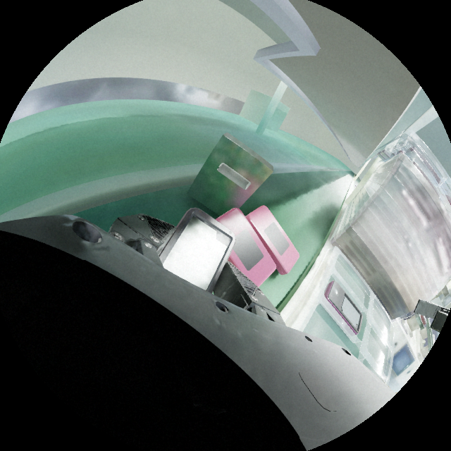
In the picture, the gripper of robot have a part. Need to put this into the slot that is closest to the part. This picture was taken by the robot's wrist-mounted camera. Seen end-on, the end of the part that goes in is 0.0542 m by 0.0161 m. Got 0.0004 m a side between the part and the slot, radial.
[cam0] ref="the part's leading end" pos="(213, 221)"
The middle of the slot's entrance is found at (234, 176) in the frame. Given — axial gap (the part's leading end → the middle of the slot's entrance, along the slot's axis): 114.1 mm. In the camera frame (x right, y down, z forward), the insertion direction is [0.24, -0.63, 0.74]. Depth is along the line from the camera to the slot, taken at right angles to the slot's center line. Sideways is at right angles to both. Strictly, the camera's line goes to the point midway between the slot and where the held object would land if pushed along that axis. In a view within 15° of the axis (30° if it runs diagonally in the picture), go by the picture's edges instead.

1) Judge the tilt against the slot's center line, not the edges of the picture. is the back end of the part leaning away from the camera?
yes
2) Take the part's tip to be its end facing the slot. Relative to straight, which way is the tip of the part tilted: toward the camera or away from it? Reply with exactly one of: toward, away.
toward
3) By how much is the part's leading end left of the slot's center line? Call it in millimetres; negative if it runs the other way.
-2.2
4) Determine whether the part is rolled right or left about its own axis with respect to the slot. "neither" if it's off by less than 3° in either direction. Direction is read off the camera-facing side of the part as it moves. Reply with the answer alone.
neither
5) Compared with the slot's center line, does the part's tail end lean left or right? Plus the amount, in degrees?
Left, 4°
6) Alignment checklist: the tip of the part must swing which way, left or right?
left
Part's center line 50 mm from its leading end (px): (188, 267)
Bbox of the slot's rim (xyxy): [216, 161, 251, 190]
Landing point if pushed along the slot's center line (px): (235, 175)
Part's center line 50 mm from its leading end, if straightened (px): (195, 262)
